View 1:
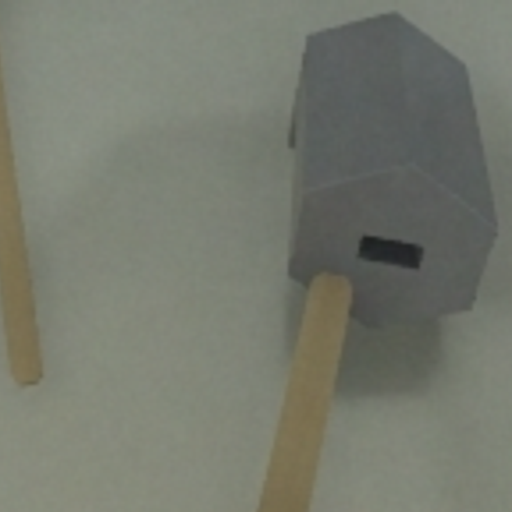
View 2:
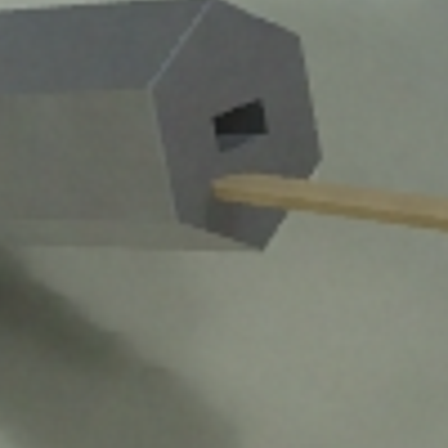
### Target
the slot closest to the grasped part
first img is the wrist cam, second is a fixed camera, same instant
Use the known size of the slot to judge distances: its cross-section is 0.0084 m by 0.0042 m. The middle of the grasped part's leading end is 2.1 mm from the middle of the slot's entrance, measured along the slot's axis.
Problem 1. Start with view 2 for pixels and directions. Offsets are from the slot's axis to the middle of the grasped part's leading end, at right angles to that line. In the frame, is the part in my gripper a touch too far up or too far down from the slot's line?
down

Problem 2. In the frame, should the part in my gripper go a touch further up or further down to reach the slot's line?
up

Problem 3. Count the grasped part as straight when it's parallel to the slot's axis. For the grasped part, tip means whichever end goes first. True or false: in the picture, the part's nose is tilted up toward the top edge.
True

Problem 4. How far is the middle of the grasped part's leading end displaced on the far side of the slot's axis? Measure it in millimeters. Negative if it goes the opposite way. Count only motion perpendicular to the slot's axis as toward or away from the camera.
-5.3

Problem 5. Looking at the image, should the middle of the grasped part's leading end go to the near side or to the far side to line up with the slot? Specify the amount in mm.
Far side, 5.3 mm

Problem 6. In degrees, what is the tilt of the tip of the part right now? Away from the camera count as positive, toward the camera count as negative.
+5°

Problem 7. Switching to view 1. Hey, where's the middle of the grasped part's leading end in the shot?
[333, 278]

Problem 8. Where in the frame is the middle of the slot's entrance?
[390, 252]

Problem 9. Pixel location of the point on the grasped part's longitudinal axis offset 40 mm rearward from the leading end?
[288, 488]

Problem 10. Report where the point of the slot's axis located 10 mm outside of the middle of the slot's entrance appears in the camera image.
[392, 294]

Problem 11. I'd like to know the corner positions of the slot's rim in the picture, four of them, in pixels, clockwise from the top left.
[362, 234], [425, 246], [418, 270], [356, 258]

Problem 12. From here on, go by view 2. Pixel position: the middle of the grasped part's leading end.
[222, 184]

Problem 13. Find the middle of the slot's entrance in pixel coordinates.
[240, 125]

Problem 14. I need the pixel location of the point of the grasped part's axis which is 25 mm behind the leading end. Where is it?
[390, 207]

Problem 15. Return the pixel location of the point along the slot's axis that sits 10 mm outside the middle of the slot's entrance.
[309, 124]

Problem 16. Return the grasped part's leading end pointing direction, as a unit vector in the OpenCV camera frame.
[-0.68, -0.14, 0.72]

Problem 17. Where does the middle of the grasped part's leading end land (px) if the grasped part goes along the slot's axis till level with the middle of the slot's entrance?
[208, 184]

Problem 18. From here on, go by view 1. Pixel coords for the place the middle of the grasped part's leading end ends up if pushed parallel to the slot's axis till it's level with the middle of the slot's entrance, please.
[334, 269]
